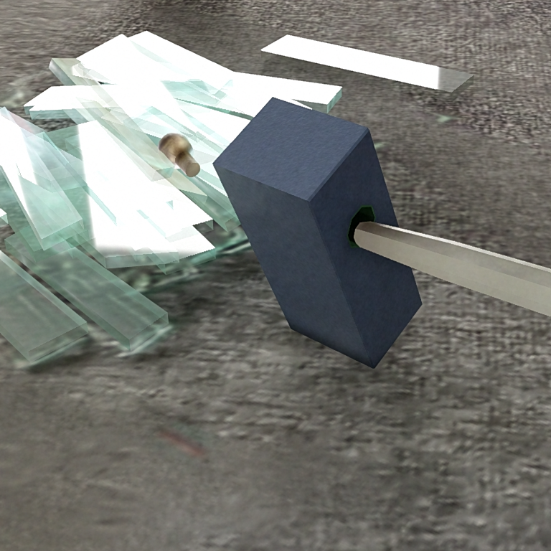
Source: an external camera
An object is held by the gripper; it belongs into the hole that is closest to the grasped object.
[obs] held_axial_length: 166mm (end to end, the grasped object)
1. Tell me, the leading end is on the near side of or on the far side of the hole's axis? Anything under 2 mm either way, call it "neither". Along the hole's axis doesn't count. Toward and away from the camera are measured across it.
neither

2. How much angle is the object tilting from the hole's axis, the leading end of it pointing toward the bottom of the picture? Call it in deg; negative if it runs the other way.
3.8
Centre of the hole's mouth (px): (361, 226)
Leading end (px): (360, 232)
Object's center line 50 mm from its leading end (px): (529, 285)
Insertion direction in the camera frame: [-0.75, -0.34, 0.56]
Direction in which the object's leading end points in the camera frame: [-0.77, -0.28, 0.57]
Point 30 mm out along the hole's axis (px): (456, 263)

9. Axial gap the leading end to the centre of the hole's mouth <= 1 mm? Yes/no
Yes
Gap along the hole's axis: 0.8 mm
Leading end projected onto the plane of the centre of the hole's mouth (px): (357, 231)
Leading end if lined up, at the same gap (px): (363, 227)
